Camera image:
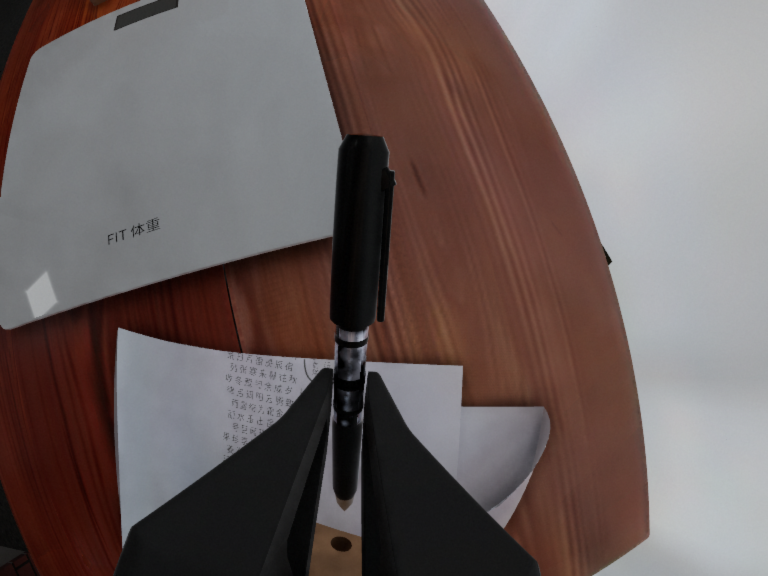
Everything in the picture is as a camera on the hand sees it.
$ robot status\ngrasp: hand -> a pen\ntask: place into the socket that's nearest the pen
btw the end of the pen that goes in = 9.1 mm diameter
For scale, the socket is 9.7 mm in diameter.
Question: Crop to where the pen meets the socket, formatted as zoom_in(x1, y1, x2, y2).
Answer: zoom_in(300, 430, 440, 570)
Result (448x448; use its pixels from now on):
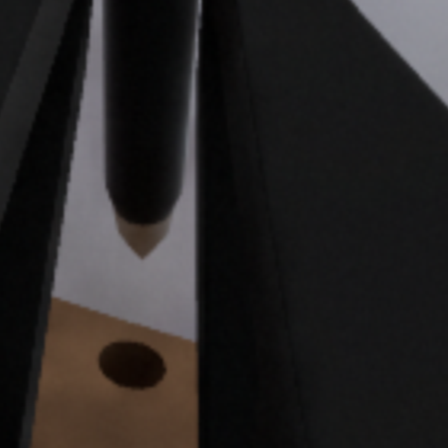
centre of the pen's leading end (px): (142, 260)
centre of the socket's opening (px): (132, 364)
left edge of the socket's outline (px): (98, 355)
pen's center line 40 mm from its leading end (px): (147, 74)
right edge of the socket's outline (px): (165, 373)
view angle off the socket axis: 43°
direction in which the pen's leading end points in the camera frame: [-0.09, 0.91, 0.41]
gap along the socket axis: 22.1 mm
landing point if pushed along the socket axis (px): (114, 363)
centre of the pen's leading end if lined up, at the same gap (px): (161, 261)
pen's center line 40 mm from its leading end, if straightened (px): (206, 20)
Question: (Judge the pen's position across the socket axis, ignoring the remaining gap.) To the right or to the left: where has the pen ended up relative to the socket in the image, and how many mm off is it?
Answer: To the left, 2.5 mm
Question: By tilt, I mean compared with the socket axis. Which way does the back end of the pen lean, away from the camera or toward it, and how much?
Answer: Toward the camera, 17 degrees.
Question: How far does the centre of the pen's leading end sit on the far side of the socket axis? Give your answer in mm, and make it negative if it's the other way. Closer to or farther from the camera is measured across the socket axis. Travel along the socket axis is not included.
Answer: -0.7
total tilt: 18°
